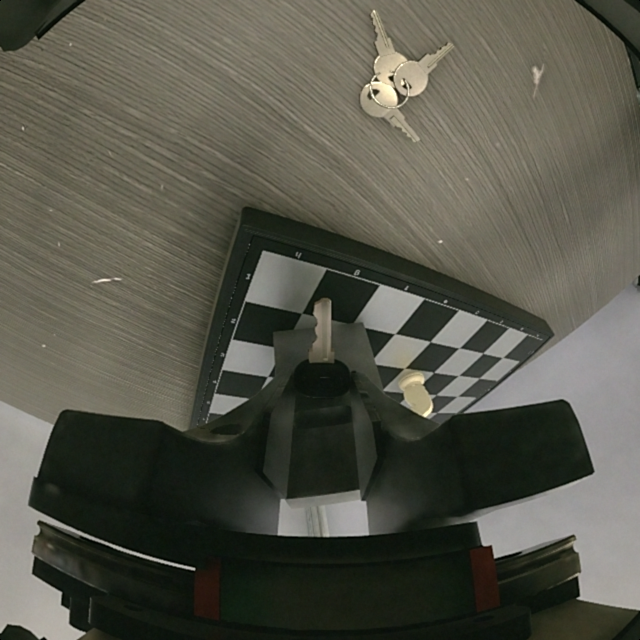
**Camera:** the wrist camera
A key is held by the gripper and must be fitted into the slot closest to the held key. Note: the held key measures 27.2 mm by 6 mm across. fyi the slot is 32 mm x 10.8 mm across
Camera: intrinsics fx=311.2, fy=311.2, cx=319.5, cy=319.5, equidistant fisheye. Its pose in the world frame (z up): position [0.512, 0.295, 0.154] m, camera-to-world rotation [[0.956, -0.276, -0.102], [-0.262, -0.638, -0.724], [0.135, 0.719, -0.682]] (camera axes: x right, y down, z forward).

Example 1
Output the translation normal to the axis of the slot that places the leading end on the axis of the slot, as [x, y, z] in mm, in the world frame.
[-0.7, 0.2, 7.9]
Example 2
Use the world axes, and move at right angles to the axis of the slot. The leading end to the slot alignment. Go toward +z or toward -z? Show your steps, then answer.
Move to the right ≈ 0.3 mm, along [0.96, -0.25, 0.12]
Move away from the viewer ≈ -8.0 mm, along [0.12, -0.03, -0.99]
z: 0.3 × 0.12 + -8.0 × -0.99 = 8.0 mm
Final answer: +z
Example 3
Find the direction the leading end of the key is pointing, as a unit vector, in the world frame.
[-0.25, -0.97, 0.03]
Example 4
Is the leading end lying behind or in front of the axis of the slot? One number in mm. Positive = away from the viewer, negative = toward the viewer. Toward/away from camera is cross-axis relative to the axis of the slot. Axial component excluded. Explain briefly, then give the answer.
Leading end at [322, 395], slot at [323, 417]
Gap along the axis ≈ 9.4 mm
Pushed straight in, it lands at [322, 403]
Its miss has a component of 13.4 px away from the viewer
Scale that way ≈ 1.68 px/mm
Offset = 13.4 / 1.68 = 8.0 mm
Final answer: 8.0
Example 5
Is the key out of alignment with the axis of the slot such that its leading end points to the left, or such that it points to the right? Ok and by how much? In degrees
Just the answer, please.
0 degrees
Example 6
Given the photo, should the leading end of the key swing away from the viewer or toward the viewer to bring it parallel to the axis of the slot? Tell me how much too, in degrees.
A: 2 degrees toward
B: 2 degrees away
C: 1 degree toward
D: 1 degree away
B
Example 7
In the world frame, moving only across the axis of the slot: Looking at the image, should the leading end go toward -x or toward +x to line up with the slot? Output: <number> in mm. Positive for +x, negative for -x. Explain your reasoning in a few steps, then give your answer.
Move to the right ≈ 0.3 mm, along [0.96, -0.25, 0.12]
Move away from the viewer ≈ -8.0 mm, along [0.12, -0.03, -0.99]
x: 0.3 × 0.96 + -8.0 × 0.12 = -0.7 mm
Final answer: -0.7
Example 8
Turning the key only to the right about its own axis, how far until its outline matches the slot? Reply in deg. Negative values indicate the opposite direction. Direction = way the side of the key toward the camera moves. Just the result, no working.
10
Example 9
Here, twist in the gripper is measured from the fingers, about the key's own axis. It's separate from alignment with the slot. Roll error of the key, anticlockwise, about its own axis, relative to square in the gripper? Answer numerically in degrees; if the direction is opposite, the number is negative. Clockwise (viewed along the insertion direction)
-2
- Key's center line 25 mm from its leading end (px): [321, 365]
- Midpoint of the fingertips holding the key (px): [321, 368]
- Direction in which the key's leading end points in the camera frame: [0.02, 0.71, 0.71]
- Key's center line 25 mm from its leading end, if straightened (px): [321, 367]
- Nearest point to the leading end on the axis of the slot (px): [323, 409]
